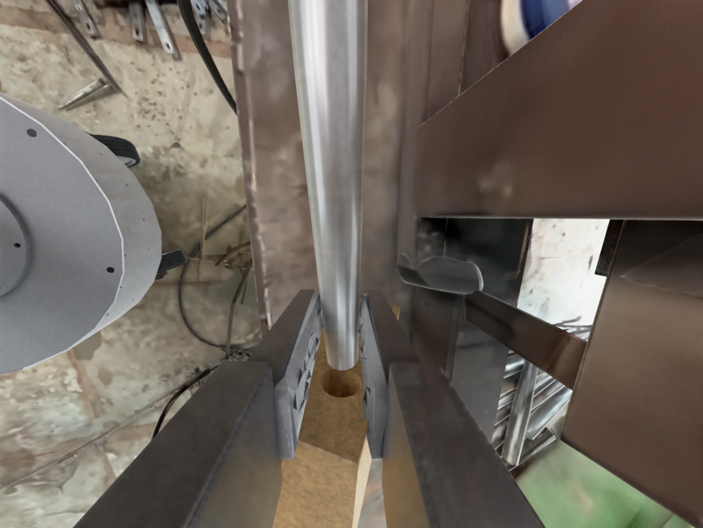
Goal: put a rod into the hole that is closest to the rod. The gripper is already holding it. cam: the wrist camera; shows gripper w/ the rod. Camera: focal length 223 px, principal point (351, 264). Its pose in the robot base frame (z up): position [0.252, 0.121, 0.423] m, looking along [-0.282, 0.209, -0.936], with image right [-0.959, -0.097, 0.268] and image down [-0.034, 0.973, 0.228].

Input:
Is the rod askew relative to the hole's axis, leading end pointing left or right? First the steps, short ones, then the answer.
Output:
Leading end at (342, 360)
50 mm back along its center line: (337, 223)
If it were straight, that would be at (353, 220)
The difference has a component of 14.7 px left
At about 3.41 px/mm, that's 14.7 / 3.41 = 4.3 mm
Its back end leans asin(4.3 / 50) = 5° that way, so its leading end points right
Answer: Right

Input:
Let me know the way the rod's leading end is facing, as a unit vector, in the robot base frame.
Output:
[-0.16, 0.97, -0.16]

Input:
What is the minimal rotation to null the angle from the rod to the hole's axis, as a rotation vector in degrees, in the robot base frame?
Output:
[9, 0, -8]

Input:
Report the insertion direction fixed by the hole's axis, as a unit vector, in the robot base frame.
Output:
[-0.02, 1.00, 0.00]

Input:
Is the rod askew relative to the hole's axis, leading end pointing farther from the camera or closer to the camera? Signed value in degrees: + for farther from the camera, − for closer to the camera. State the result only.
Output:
11

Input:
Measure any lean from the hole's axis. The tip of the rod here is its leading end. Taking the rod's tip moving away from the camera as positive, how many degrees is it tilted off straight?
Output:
11°
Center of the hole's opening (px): (341, 381)
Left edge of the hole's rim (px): (320, 379)
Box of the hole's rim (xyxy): [320, 367, 361, 397]
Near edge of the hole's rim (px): (339, 397)
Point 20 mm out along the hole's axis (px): (344, 332)
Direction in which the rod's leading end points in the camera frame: [0.02, 0.92, 0.40]
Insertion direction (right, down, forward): [-0.07, 0.97, 0.22]
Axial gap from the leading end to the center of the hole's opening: 9.1 mm
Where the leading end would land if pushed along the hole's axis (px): (341, 382)
